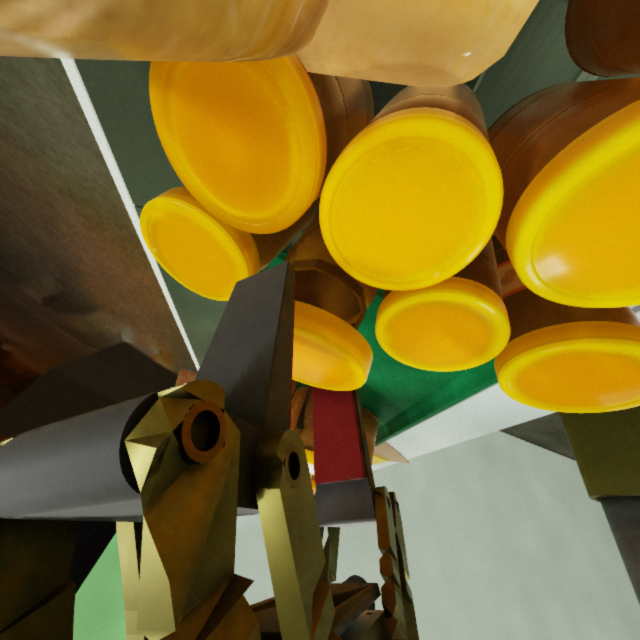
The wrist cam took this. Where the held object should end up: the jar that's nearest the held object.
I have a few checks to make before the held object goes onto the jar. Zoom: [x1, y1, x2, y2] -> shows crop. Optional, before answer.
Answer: [160, 180, 410, 430]
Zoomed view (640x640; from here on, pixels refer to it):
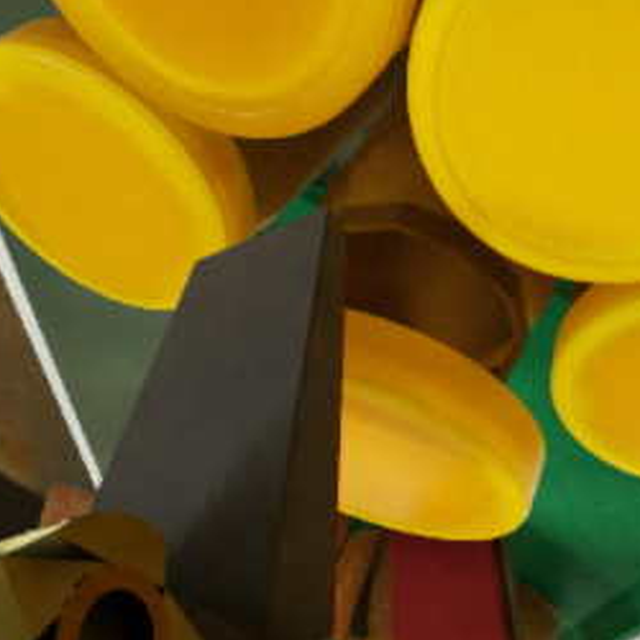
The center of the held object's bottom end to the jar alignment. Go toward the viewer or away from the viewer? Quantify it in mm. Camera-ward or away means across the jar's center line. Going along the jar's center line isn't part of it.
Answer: 6.1 mm away
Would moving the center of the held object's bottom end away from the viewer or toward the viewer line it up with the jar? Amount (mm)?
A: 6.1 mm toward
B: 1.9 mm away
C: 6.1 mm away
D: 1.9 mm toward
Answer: C
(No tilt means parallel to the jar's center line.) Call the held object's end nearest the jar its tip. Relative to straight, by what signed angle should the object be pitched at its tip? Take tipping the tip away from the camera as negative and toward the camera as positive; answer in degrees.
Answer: -9°
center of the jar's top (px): (398, 327)
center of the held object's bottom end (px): (377, 415)
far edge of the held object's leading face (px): (352, 466)
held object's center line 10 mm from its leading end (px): (356, 465)
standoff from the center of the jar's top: 26.6 mm
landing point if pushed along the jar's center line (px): (420, 314)
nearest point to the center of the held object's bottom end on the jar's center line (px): (354, 425)
